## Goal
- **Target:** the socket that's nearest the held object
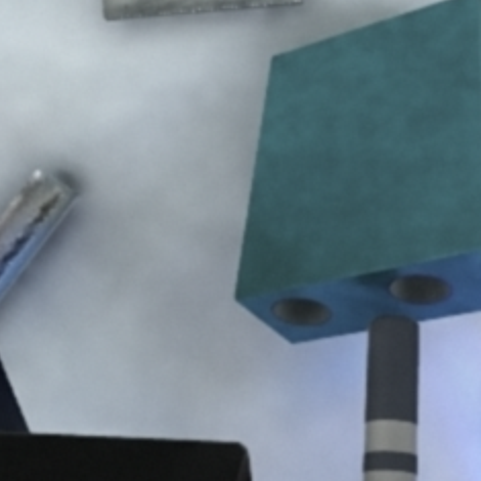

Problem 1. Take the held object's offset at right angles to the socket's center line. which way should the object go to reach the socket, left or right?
right
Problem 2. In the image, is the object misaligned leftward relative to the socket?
Yes
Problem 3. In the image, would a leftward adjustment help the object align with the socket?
No
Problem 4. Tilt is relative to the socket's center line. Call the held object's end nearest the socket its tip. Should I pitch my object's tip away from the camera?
Yes.
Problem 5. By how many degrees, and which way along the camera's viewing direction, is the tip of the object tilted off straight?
10° toward the camera
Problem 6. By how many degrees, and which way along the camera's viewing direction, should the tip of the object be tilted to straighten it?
10° away from the camera
